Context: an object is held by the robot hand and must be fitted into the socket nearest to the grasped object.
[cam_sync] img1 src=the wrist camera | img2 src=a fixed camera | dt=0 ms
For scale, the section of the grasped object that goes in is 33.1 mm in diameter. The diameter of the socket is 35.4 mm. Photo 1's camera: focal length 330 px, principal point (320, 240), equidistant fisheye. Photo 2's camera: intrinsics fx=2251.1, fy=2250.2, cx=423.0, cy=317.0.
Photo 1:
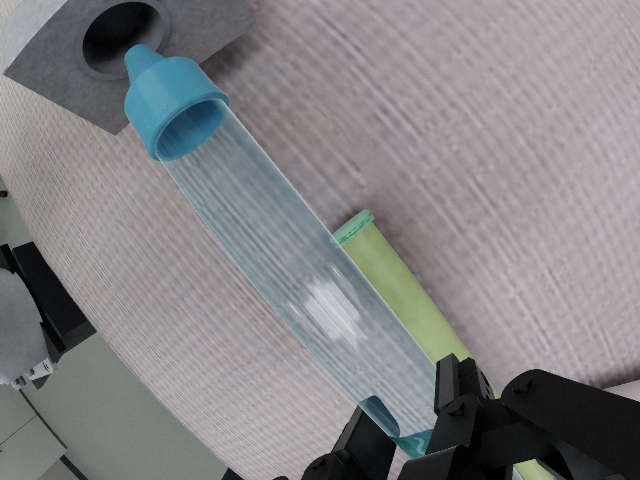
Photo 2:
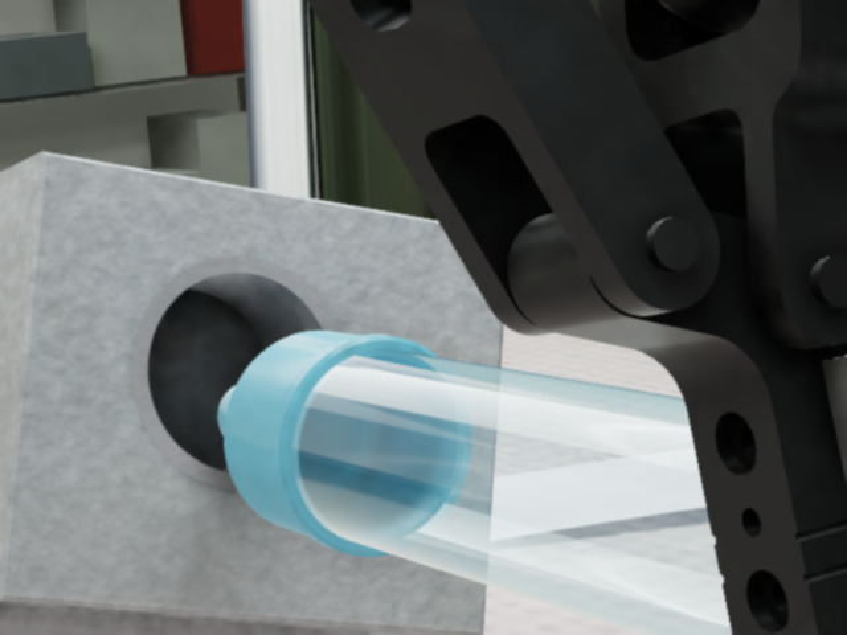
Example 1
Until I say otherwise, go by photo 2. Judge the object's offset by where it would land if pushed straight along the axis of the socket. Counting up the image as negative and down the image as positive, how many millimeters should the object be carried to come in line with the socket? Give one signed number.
-7.3 mm
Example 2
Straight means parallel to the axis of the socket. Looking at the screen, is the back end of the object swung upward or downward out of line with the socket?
downward
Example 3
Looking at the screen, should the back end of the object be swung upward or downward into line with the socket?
upward
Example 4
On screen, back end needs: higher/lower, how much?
Higher, 10°
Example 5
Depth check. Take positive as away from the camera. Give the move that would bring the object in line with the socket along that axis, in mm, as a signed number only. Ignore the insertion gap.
+2.3
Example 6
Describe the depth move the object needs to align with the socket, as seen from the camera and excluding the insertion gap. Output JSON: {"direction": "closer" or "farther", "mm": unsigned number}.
{"direction": "farther", "mm": 2.3}
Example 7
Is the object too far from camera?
No
